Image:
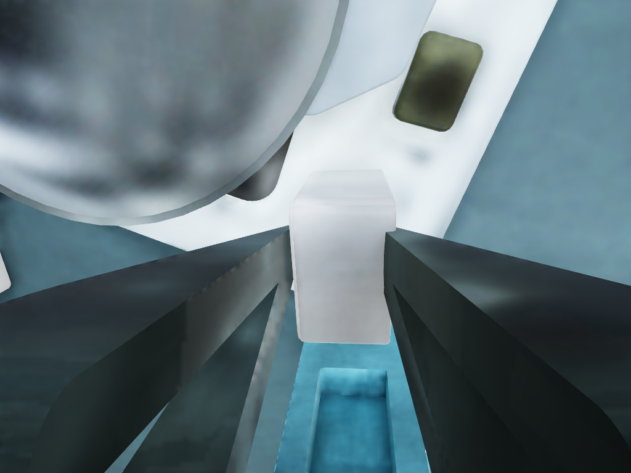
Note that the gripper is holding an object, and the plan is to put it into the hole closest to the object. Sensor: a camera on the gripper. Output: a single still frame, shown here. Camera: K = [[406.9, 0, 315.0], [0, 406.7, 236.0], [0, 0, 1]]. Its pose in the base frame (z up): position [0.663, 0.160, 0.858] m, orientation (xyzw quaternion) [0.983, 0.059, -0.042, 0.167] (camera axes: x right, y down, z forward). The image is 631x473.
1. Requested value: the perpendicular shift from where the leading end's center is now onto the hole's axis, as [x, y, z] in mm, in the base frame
[1.8, 0.2, 0.4]
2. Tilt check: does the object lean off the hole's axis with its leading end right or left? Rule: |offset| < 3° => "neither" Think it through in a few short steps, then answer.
Leading end at [345, 303]
30 mm back along its center line: [344, 202]
If it were straight, that would be at [344, 200]
The difference has a component of 0.0 px left
At about 3.9 px/mm, that's 0.0 / 3.9 = 0.0 mm
Its back end leans asin(0.0 / 30) = 0° that way
Answer: neither
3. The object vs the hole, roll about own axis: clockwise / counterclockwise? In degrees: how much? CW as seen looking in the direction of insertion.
counterclockwise, 1°
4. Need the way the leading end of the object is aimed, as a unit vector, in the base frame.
[0.13, -0.99, -0.07]
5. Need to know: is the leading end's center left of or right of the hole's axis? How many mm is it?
left, 1.8 mm
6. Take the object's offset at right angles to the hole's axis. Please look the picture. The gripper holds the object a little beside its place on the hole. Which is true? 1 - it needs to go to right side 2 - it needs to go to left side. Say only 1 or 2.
1
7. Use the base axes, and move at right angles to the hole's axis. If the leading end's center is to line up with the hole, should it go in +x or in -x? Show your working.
Move right ≈ 1.8 mm, along [0.99, 0.13, -0.03]
Move away from the camera ≈ -0.4 mm, along [-0.03, 0.00, -1.00]
x: 1.8 × 0.99 + -0.4 × -0.03 = 1.8 mm
Answer: +x
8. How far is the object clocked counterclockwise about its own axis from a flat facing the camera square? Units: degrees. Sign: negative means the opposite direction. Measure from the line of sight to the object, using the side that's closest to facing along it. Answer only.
-2
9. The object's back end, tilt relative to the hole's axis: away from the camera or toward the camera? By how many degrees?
toward, 4°
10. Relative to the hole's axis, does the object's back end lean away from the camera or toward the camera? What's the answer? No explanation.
toward
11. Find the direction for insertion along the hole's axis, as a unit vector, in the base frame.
[0.13, -0.99, 0.00]
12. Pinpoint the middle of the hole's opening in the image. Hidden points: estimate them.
[351, 413]
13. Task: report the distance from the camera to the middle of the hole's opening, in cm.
13.9 cm
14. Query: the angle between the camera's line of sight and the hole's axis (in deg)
48°
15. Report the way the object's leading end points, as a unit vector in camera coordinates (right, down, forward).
[0.04, 0.92, 0.39]
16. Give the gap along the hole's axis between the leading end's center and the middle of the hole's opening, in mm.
38.3 mm
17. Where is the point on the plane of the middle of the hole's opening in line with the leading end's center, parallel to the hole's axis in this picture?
[346, 412]
